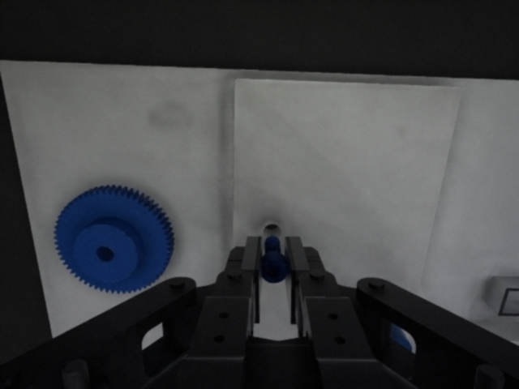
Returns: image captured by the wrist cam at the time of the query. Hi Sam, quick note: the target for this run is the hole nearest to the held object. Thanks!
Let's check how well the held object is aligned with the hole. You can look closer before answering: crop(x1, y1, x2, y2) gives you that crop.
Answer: crop(220, 200, 320, 300)
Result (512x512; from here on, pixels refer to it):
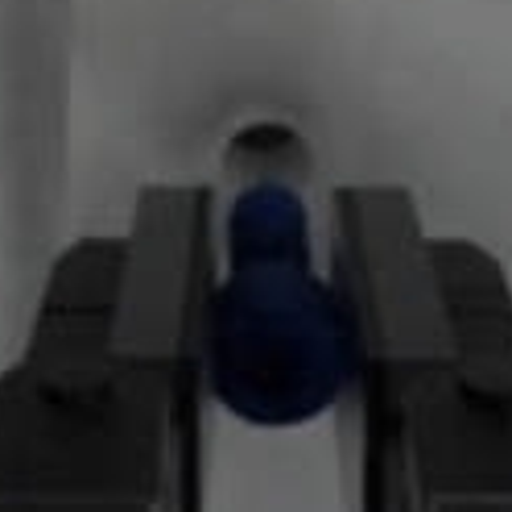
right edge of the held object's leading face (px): [306, 214]
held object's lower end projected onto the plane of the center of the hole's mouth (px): [265, 198]
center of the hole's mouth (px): [266, 165]
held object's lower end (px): [267, 218]

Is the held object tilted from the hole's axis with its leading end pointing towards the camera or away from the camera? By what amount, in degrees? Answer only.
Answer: towards, 2 degrees
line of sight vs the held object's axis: 29 degrees

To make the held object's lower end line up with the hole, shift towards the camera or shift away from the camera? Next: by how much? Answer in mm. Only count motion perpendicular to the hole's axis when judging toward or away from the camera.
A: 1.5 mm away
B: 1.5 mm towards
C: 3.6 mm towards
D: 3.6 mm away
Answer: C

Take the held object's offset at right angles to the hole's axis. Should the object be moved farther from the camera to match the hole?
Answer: No
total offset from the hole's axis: 3.7 mm
